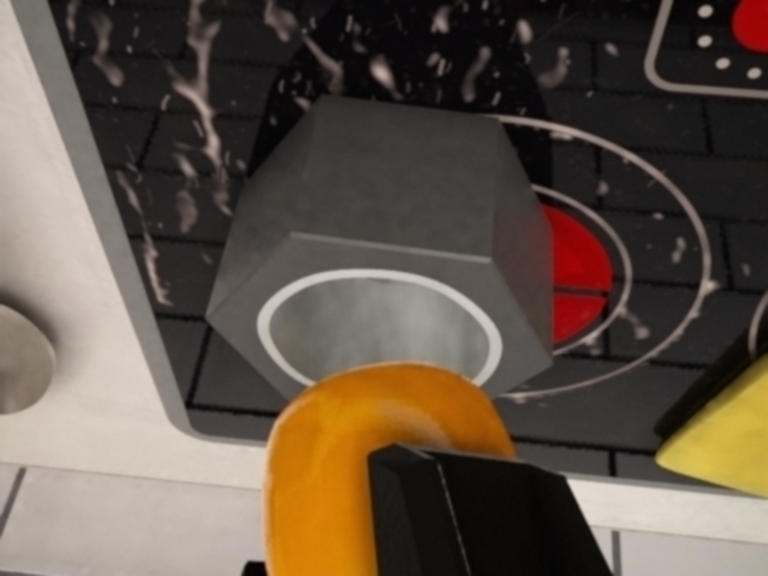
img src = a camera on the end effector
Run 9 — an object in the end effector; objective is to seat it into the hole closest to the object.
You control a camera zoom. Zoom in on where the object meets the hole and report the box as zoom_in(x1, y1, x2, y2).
zoom_in(180, 116, 640, 576)
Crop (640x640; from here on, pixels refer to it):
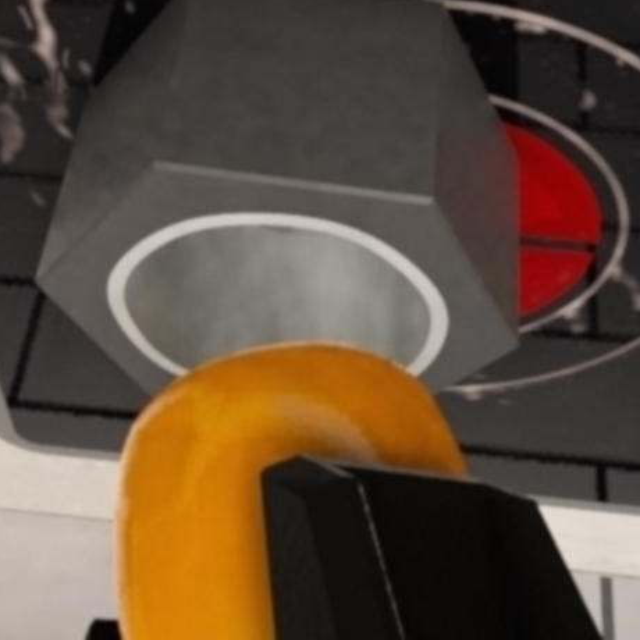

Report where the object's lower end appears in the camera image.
[273, 398]

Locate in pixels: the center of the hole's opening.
[276, 317]

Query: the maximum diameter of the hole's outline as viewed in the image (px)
309 px

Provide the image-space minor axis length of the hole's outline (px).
169 px

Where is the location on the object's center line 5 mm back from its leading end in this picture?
[280, 439]

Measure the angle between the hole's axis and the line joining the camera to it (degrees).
57 degrees

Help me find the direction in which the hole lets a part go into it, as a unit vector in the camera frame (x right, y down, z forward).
[0.11, -0.79, 0.60]

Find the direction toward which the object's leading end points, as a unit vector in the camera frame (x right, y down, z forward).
[-0.16, -0.83, 0.54]

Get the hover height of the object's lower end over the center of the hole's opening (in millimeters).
18.3 mm

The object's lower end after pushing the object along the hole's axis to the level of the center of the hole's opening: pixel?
[290, 267]

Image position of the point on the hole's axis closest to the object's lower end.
[258, 444]

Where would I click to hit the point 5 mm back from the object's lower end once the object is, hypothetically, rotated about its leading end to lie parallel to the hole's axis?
[268, 437]

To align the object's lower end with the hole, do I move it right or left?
Left

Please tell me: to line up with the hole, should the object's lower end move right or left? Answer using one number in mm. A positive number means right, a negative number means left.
-1.0

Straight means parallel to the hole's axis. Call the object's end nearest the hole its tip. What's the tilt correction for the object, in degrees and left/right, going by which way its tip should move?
16° right

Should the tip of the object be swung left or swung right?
It should be swung right.

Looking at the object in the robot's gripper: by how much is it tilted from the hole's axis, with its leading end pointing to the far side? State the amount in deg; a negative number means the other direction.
-3

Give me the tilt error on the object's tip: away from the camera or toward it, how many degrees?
Toward the camera, 3°

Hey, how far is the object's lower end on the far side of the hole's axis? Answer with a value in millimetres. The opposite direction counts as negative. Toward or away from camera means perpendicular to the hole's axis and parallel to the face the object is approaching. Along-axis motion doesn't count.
-11.3

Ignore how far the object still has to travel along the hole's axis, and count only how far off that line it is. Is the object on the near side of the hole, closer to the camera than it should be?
Yes
